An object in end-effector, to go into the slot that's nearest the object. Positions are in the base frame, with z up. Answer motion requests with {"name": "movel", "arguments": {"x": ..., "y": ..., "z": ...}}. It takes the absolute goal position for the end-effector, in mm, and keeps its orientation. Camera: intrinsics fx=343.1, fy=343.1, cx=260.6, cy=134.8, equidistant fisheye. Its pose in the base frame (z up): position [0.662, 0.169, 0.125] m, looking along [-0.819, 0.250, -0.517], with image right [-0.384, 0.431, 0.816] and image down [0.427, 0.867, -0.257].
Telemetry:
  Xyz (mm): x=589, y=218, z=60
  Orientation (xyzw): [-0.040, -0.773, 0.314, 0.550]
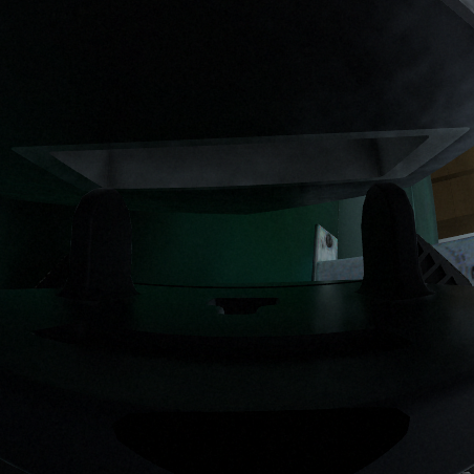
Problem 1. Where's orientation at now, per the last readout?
[-0.040, -0.773, 0.314, 0.550]
